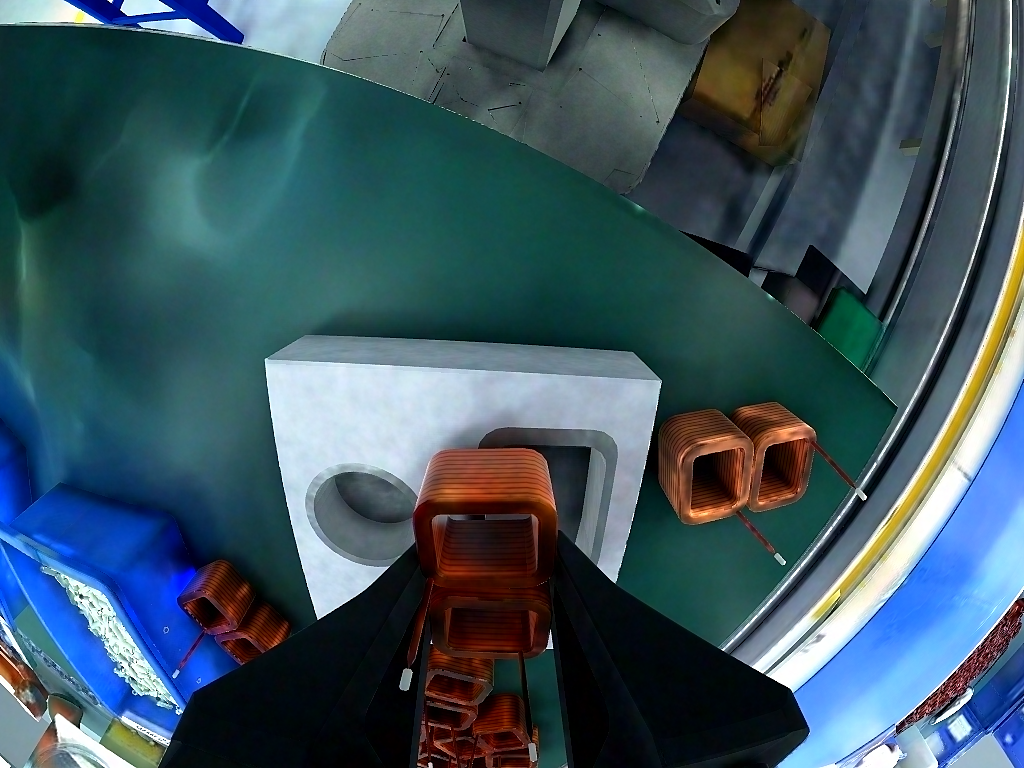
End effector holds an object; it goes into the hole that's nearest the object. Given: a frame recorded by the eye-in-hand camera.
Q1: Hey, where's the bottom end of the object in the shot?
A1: [490, 534]
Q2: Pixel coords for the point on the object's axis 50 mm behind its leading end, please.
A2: [485, 695]
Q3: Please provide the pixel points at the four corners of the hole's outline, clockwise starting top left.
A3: [488, 442], [611, 447], [581, 596], [481, 595]
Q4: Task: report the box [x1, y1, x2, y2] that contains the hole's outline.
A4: [481, 442, 611, 596]
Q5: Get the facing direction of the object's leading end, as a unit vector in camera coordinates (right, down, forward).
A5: [-0.02, -0.33, 0.94]
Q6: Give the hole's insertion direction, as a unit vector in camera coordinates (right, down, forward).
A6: [-0.02, -0.33, 0.94]
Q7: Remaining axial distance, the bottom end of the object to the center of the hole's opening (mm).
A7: 5.6 mm
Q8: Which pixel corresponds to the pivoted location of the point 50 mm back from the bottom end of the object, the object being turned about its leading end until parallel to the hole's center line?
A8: [485, 695]
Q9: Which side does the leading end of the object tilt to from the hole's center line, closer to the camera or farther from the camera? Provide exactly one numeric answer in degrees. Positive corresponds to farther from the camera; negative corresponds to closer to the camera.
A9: 0
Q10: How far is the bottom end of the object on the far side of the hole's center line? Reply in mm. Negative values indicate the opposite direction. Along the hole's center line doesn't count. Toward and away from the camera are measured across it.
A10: -3.9
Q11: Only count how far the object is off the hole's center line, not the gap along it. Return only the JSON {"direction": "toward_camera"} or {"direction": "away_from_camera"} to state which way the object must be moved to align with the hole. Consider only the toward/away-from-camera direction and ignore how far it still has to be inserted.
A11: {"direction": "away_from_camera"}
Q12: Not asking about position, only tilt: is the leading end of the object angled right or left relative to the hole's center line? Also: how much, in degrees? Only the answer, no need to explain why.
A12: 0°
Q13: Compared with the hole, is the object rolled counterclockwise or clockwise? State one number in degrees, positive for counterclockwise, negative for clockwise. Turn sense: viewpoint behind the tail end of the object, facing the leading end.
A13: 3
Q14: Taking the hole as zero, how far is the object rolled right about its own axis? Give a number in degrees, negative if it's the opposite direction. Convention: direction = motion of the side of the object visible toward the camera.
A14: -3
